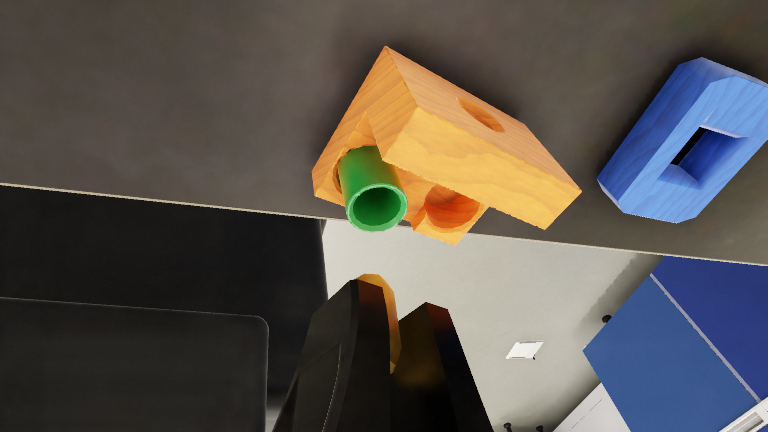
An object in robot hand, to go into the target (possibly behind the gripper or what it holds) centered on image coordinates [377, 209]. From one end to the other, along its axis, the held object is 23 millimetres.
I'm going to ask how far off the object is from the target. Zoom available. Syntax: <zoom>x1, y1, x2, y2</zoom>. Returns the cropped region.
<zoom>270, 170, 450, 350</zoom>
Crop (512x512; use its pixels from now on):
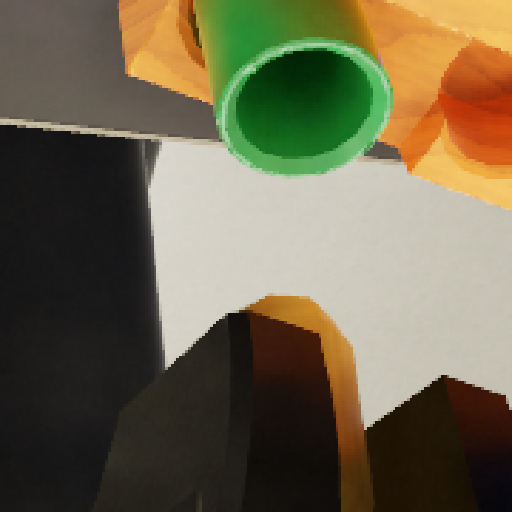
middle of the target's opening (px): (306, 112)
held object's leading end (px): (280, 324)
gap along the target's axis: 25 mm
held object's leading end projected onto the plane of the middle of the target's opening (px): (240, 138)
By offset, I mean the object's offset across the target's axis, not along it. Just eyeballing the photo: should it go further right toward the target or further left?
It should go further right.
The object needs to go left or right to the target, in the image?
Right
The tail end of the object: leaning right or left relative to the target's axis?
left
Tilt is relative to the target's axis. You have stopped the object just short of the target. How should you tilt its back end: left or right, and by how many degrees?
Right, 5.7°
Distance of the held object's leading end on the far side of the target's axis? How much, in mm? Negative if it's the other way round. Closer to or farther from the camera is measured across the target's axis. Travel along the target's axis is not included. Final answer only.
1
